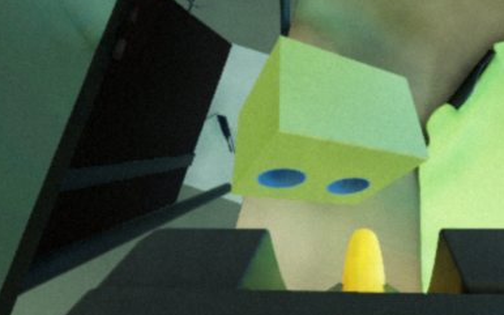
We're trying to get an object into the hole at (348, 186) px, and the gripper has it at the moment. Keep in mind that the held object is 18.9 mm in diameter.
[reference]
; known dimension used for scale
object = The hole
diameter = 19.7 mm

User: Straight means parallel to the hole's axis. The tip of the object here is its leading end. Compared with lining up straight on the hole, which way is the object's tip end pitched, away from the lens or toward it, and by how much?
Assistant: Toward the lens, 14°
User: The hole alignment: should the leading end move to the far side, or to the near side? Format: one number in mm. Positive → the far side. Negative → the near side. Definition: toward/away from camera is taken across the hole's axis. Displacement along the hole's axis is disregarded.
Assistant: -11.4
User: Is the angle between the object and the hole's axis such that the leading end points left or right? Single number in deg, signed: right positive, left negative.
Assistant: 9
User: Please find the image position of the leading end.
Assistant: (364, 228)
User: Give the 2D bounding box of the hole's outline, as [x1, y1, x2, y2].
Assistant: [328, 178, 369, 193]
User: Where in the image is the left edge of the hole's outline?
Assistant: (328, 189)
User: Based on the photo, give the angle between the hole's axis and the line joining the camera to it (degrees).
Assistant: 69
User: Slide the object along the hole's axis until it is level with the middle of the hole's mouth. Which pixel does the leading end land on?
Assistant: (359, 193)
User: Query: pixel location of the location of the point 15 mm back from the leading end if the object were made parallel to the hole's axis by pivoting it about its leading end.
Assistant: (368, 263)
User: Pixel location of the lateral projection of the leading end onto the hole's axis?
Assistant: (353, 223)
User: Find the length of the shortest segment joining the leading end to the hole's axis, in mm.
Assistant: 12.3
